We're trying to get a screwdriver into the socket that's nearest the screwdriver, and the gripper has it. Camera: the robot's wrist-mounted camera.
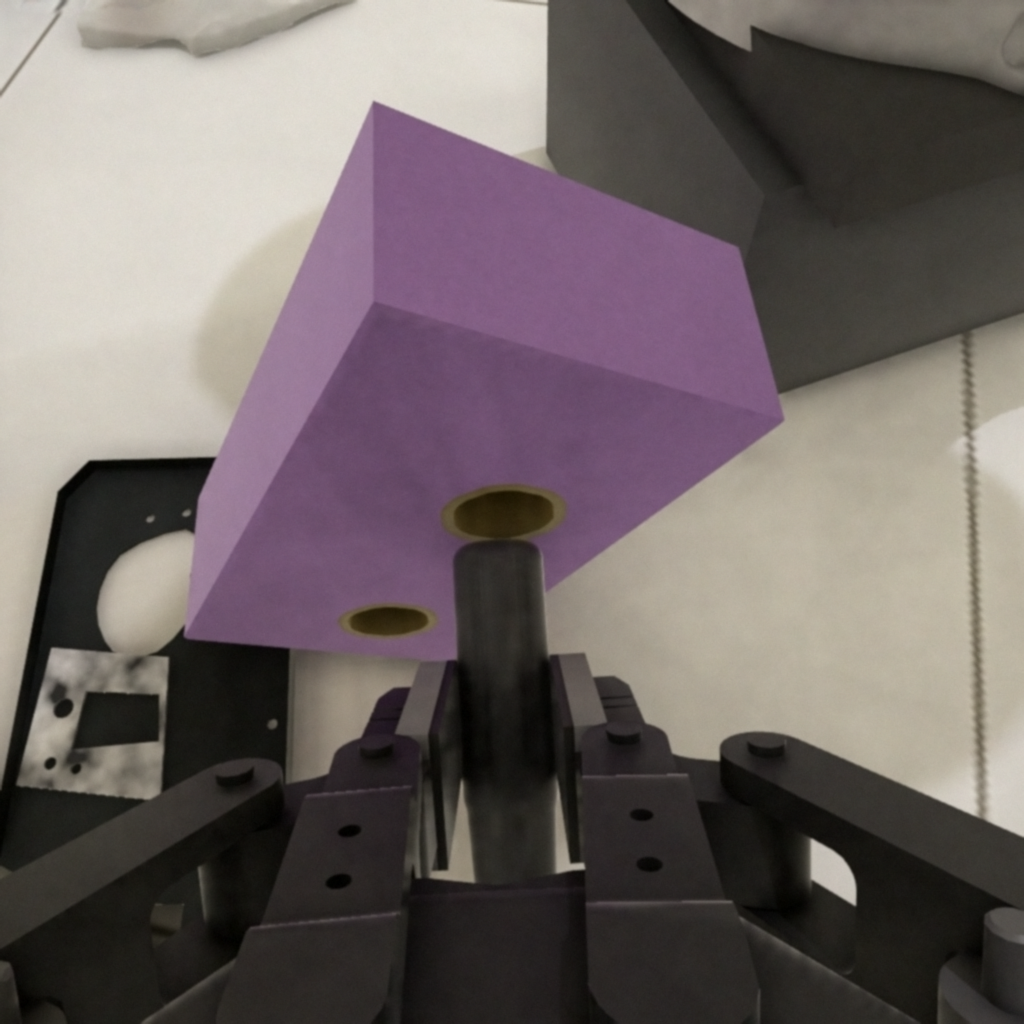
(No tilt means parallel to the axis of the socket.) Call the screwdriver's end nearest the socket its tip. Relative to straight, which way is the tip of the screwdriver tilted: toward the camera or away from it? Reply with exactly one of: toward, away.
toward
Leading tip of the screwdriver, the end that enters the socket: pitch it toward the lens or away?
Away
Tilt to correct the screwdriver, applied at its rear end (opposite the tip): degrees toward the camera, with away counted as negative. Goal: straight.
19°
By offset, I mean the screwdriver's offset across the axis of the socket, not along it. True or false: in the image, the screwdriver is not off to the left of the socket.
False
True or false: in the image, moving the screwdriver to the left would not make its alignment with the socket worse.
False
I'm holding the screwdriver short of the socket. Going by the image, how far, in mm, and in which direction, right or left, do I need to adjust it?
1.9 mm, right
